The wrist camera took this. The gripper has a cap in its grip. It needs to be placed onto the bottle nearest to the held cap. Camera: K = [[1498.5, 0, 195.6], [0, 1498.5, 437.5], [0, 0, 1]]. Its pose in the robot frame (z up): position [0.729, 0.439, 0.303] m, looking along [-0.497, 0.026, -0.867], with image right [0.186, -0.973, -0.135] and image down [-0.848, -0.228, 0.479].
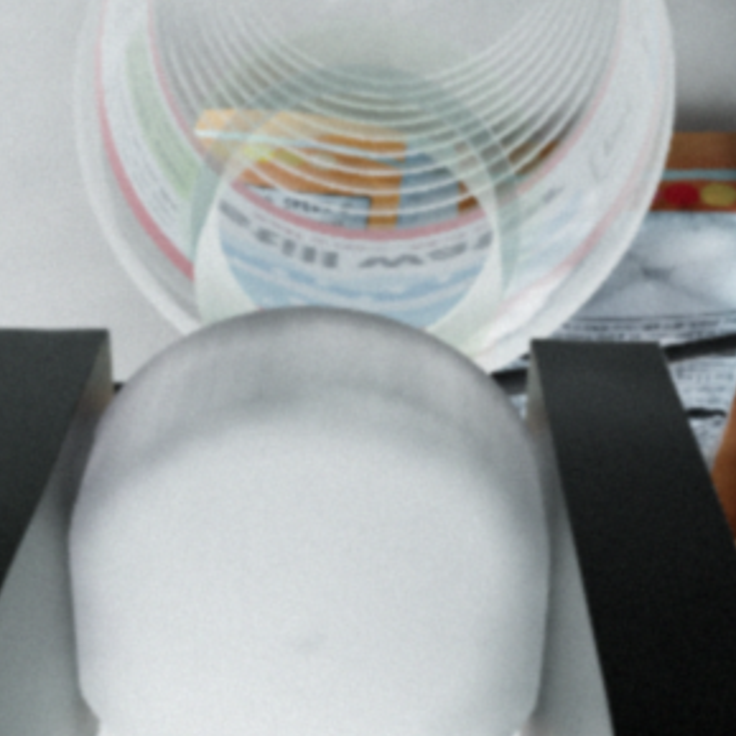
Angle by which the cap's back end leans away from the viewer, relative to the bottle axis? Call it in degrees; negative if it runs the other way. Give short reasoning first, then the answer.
Leading end at (310, 519)
10 mm back along its center line: (304, 621)
If it were straight, that would be at (297, 620)
The difference has a component of 0.9 px away from the viewer
At about 15.57 px/mm, that's 0.9 / 15.57 = 0.1 mm
Its back end leans asin(0.1 / 10) = 1° that way, so its leading end points toward the viewer
Answer: 1

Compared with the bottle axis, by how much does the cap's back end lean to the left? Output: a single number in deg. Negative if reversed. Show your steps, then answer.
Leading end at (310, 519)
10 mm back along its center line: (304, 621)
If it were straight, that would be at (297, 620)
The difference has a component of 7.2 px to the right
At about 19.16 px/mm, that's 7.2 / 19.16 = 0.4 mm
Its back end leans asin(0.4 / 10) = 2° that way, so its leading end points to the left
Answer: -2

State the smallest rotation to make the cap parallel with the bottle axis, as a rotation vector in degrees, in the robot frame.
[-2, 0, 0]

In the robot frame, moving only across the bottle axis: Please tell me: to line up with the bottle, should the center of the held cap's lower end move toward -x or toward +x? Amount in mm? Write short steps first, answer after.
Move to the right ≈ 0.4 mm, along [0.12, -0.99, 0.00]
Move away from the viewer ≈ -0.4 mm, along [-0.99, -0.12, 0.00]
x: 0.4 × 0.12 + -0.4 × -0.99 = 0.4 mm
Answer: +x, 0.4 mm

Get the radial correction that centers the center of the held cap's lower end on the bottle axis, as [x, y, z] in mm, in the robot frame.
[0.4, -0.3, 0.0]

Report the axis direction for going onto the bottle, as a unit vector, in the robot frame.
[0.00, 0.00, -1.00]

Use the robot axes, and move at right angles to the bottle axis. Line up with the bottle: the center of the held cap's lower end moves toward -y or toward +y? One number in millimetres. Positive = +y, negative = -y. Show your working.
Move to the right ≈ 0.4 mm, along [0.12, -0.99, 0.00]
Move away from the viewer ≈ -0.4 mm, along [-0.99, -0.12, 0.00]
y: 0.4 × -0.99 + -0.4 × -0.12 = -0.3 mm
Answer: -0.3

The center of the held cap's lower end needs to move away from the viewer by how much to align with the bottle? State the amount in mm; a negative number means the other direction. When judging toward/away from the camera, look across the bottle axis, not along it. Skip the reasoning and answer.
-0.4
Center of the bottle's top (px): (352, 233)
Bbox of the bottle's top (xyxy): [188, 67, 522, 382]
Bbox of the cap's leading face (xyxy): [81, 305, 549, 703]
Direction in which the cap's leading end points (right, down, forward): [0.10, -0.49, 0.87]
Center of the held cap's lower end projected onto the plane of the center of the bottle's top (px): (347, 236)
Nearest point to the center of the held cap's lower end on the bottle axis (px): (317, 515)
